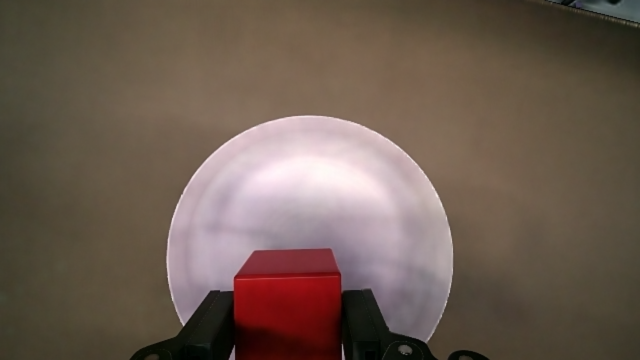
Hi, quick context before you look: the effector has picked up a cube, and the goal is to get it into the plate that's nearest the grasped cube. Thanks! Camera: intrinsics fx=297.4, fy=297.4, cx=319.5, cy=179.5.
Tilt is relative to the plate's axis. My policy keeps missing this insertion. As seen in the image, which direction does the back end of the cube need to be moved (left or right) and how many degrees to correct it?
Left, 3 degrees
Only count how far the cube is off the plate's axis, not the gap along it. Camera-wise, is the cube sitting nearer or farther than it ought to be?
farther
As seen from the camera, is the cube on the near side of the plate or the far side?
far
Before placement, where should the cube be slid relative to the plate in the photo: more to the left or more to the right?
It should be slid more to the right.
